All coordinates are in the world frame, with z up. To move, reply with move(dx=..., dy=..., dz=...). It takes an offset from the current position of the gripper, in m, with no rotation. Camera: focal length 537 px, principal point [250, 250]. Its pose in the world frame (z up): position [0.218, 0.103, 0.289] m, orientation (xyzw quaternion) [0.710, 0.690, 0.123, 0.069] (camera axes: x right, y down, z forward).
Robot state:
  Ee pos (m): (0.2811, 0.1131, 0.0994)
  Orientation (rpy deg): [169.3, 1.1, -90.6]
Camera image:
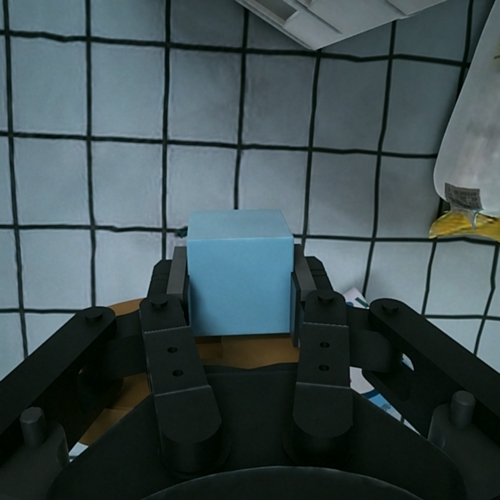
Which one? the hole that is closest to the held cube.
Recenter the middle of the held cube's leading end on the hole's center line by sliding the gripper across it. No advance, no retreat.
move(dx=0.0000, dy=-0.0247, dz=-0.0013)
